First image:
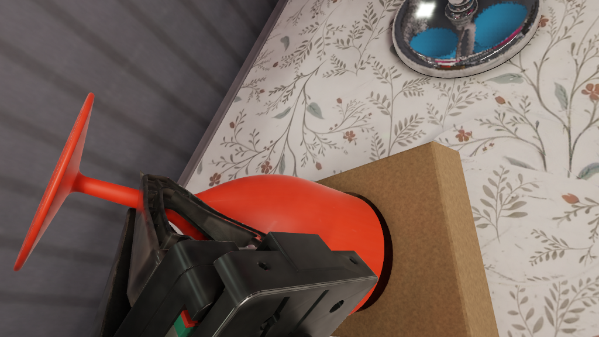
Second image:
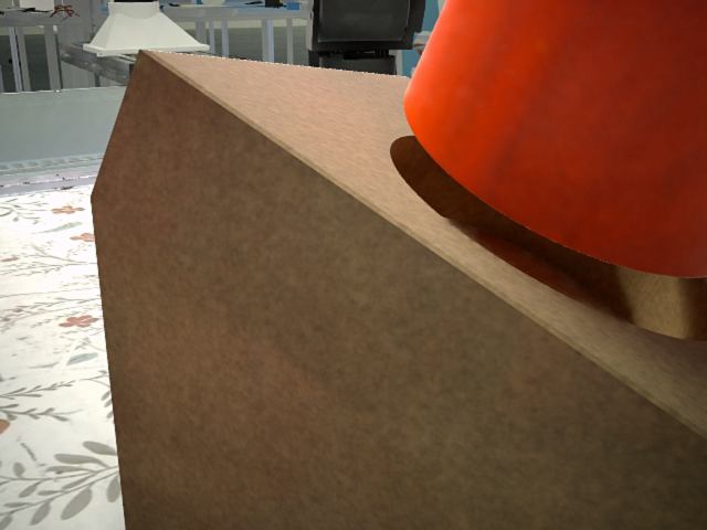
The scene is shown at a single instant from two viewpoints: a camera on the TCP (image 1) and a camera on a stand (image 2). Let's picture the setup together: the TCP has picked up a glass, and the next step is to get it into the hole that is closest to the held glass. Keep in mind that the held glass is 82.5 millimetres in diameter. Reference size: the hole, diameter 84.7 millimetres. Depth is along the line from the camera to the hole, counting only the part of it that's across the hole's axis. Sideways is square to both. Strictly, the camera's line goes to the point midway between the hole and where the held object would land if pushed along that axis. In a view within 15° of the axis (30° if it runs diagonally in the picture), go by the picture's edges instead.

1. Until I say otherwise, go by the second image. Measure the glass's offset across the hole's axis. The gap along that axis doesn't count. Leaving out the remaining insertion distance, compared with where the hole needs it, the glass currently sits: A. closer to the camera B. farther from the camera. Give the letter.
B

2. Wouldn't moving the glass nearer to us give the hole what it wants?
Yes

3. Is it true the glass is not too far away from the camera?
No

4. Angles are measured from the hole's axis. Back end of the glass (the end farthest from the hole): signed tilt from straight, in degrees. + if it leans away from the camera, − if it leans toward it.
-11°

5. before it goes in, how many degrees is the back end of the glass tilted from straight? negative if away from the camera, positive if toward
+11°

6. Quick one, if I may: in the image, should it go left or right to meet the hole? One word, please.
right

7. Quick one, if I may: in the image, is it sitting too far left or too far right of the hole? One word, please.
left

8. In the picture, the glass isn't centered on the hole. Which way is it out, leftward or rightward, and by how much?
Leftward, 4.4 mm
